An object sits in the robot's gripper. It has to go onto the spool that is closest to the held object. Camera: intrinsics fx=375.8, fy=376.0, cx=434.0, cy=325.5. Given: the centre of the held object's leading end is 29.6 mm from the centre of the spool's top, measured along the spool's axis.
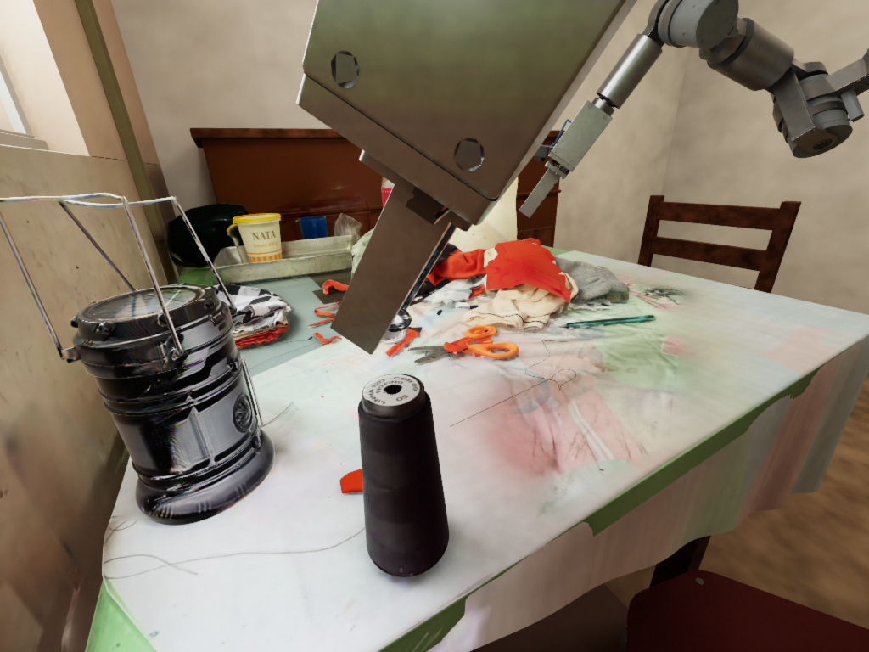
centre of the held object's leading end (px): (385, 330)
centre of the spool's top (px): (393, 389)
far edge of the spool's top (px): (391, 374)
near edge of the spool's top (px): (395, 408)
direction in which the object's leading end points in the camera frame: [-0.26, 0.78, 0.57]
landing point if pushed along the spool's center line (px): (390, 382)
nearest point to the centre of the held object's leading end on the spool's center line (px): (388, 337)
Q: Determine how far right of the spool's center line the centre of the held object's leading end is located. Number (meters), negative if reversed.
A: -0.0011
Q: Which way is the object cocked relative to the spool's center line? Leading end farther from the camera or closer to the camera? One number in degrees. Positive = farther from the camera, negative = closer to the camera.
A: 15
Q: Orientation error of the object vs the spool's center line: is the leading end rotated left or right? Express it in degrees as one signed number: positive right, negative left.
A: -15
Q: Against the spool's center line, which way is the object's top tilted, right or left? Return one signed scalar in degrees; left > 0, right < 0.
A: -15
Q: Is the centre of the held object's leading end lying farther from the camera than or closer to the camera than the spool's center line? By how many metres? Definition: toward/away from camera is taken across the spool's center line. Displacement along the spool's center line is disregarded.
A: farther, 0.0079 m
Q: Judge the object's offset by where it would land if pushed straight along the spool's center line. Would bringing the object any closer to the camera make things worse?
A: No
